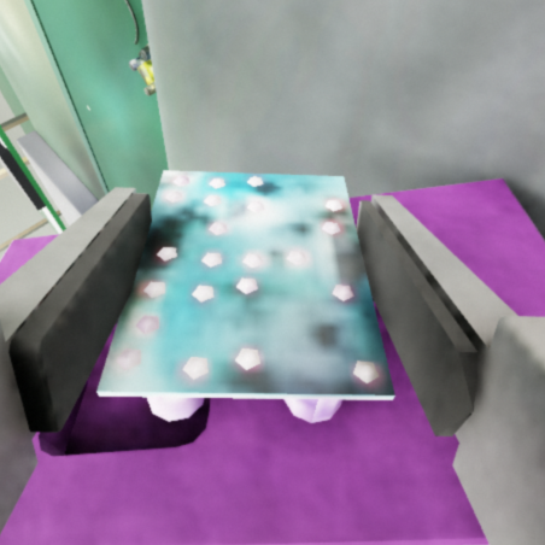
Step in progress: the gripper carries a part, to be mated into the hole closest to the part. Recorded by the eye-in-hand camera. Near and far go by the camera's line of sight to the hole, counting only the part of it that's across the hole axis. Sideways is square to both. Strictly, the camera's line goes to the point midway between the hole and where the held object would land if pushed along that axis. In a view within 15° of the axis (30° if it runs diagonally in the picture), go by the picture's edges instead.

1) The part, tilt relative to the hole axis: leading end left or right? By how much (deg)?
Left, 10.8°
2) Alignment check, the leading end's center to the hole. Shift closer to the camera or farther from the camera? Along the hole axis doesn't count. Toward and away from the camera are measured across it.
Farther
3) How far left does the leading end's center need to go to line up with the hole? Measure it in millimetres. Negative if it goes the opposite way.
23.2
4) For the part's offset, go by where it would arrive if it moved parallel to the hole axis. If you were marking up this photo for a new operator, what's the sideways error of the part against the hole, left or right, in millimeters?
Right, 23.2 mm
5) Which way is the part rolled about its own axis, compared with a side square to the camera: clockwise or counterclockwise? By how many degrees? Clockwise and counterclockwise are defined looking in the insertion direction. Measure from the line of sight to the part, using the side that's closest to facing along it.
Clockwise, 1.1°
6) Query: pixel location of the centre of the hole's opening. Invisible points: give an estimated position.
(143, 338)
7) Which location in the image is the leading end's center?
(249, 309)
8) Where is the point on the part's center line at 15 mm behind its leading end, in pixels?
(250, 263)
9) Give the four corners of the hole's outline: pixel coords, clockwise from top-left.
(102, 267), (225, 253), (205, 447), (30, 457)
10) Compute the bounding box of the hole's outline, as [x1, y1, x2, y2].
[30, 253, 225, 457]
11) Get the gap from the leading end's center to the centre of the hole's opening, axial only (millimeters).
7.9 mm
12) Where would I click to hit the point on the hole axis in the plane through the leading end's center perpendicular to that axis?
(130, 320)
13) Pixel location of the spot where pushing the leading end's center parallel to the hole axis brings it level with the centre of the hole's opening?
(255, 329)
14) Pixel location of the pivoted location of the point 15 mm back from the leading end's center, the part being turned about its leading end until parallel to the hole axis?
(233, 264)
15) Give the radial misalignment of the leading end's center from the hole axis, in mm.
27.0 mm
